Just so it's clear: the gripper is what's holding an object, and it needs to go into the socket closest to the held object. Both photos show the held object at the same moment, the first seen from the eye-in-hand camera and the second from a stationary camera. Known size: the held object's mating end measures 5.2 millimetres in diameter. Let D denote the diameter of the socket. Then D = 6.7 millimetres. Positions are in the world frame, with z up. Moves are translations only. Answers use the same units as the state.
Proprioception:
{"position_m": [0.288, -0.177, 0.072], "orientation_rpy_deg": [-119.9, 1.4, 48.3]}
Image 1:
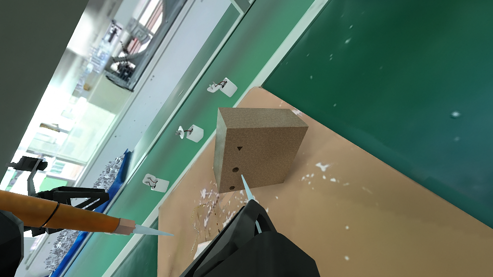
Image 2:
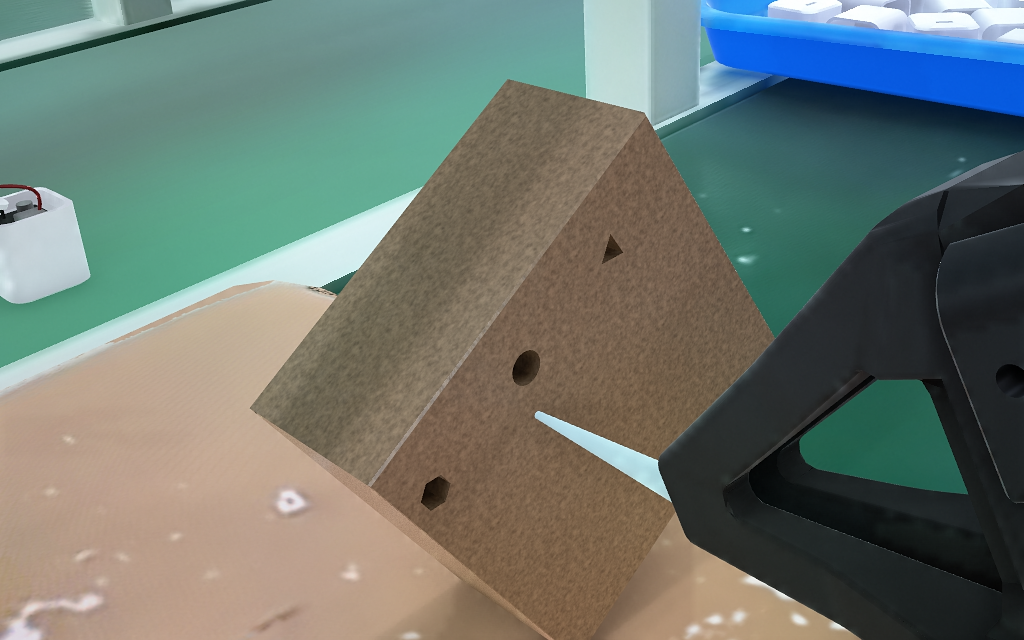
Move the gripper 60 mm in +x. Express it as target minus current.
[0.060, 0.000, 0.000]
